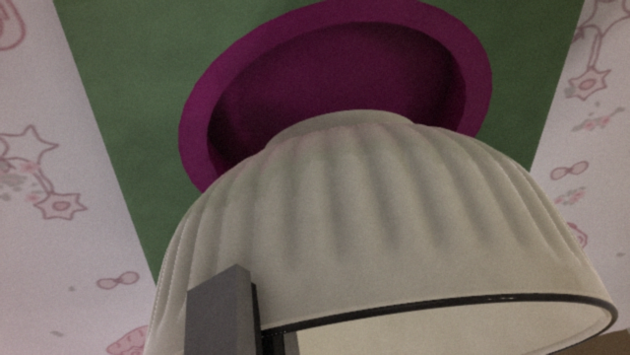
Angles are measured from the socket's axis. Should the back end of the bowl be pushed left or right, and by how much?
Right, 8°
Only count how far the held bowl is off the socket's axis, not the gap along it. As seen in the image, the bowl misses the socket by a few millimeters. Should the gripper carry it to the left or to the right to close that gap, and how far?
To the right, 1.5 mm
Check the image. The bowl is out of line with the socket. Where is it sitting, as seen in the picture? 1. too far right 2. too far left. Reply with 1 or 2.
2
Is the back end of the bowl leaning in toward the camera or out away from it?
away
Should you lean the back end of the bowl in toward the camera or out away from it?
toward
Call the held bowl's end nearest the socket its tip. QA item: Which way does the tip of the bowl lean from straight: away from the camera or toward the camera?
The tip leans 14° toward the camera.
